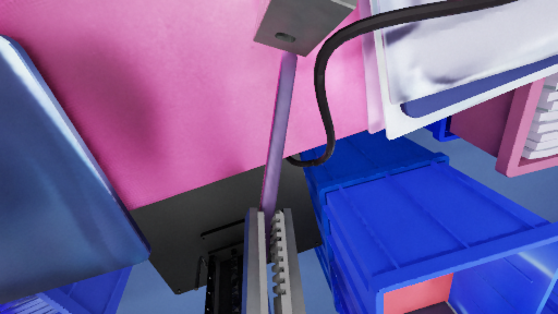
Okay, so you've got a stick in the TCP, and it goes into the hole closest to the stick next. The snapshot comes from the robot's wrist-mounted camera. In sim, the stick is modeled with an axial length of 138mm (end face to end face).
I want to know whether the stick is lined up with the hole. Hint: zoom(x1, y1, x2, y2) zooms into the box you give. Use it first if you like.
zoom(230, 0, 350, 120)
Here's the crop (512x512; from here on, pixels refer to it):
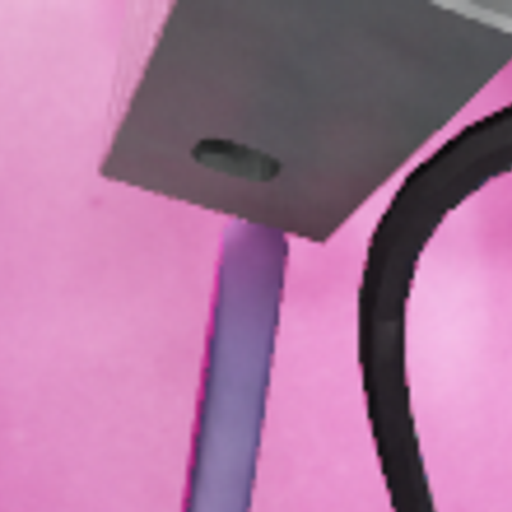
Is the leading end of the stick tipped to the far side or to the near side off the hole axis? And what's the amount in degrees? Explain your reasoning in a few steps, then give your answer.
If it were straight, the stick would be seen about 64° from end-on
It's seen about 76° from end-on
Its back end leans 76 - 64 = 12° to the far side, so its leading end points to the near side
=> near side, 12°
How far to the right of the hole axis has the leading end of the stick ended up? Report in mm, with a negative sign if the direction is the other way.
3.0
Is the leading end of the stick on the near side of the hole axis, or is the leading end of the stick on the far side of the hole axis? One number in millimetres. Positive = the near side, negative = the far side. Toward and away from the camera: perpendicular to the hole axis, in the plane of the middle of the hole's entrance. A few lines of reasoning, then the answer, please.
Leading end at (257,225), hole at (236,160)
Gap along the axis ≈ 2.0 mm
Pushed straight in, it lands at (260,206)
Its miss has a component of 40.4 px to the far side
Scale that way ≈ 5.13 px/mm
Offset = 40.4 / 5.13 = 7.9 mm
=> -7.9
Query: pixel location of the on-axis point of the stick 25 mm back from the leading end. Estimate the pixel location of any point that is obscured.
(221,472)
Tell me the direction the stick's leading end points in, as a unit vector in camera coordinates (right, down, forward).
[0.15, -0.98, -0.14]
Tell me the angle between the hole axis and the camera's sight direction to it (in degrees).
62°
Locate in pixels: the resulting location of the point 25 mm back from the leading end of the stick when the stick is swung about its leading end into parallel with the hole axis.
(218,464)
